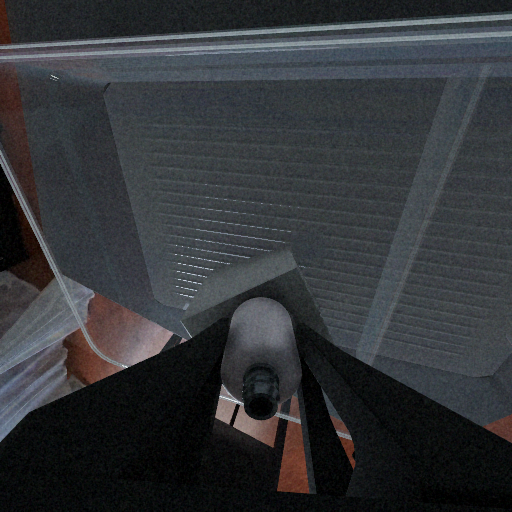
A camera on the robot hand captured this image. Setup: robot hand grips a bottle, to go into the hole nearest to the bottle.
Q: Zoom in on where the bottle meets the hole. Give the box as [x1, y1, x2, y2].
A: [170, 250, 360, 440]
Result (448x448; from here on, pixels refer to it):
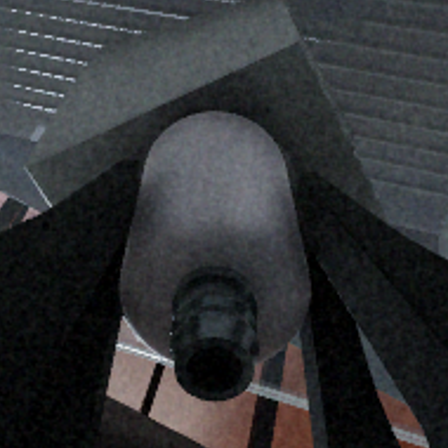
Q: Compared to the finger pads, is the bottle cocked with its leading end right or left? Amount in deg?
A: 0 deg
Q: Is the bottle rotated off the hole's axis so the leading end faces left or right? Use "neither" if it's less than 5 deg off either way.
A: neither
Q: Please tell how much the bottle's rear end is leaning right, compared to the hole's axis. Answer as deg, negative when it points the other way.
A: 0
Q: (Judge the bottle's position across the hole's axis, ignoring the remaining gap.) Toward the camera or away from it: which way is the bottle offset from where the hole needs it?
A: Toward
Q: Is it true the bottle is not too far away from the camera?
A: Yes
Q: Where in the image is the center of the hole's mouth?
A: (222, 187)
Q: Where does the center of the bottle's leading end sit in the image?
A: (215, 172)
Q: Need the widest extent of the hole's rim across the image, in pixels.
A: 147
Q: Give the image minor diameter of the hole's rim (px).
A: 129
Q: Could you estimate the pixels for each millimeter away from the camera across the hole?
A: 4.0
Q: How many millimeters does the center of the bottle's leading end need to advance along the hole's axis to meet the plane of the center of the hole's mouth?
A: 1.2 mm
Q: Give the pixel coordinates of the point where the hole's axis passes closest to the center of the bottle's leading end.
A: (222, 190)
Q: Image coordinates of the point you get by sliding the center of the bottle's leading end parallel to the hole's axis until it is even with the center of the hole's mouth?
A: (215, 169)
